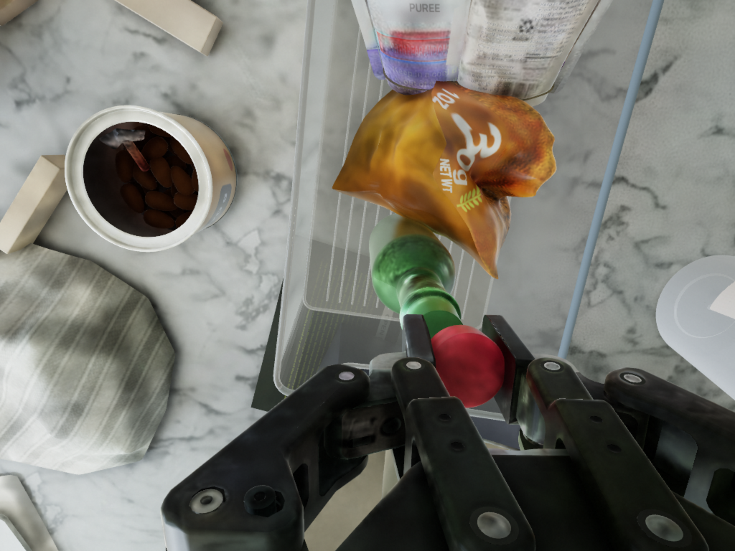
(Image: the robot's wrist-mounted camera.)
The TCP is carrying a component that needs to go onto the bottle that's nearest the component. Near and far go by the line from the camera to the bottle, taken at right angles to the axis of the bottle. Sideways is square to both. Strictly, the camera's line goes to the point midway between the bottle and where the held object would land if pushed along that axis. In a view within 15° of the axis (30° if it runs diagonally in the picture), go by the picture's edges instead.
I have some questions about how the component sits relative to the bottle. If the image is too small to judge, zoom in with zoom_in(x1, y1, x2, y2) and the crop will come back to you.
zoom_in(370, 260, 510, 400)
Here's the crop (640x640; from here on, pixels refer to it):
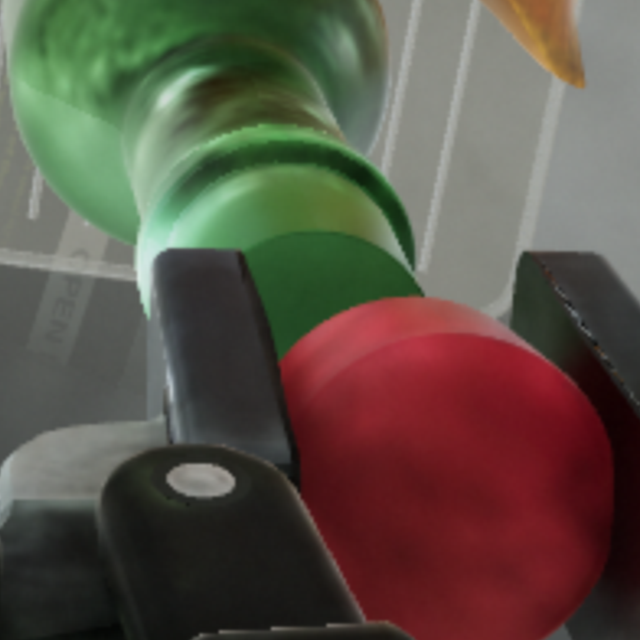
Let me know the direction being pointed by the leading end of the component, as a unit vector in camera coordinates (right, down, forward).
[-0.03, -0.10, 0.99]
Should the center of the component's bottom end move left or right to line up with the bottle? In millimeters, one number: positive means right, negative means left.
-3.6
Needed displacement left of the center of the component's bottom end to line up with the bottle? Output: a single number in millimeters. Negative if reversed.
3.6
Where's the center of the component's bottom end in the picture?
(405,454)
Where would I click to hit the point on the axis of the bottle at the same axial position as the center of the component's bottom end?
(358,466)
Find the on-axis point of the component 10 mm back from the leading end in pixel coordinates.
(438,494)
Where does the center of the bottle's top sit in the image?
(310,348)
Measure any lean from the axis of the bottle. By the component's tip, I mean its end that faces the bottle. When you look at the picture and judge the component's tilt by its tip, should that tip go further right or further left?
The tip should go further right.
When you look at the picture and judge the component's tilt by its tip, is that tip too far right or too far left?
The tip is too far left.
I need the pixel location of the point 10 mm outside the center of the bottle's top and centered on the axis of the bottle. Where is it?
(330,398)
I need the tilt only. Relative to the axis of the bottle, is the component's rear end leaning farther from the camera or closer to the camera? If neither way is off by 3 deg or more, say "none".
Closer
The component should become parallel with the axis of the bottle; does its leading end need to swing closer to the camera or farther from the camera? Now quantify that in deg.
8.7 deg closer
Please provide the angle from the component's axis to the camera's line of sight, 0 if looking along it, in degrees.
20.3
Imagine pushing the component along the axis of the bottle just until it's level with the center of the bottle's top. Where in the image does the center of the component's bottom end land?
(351,337)
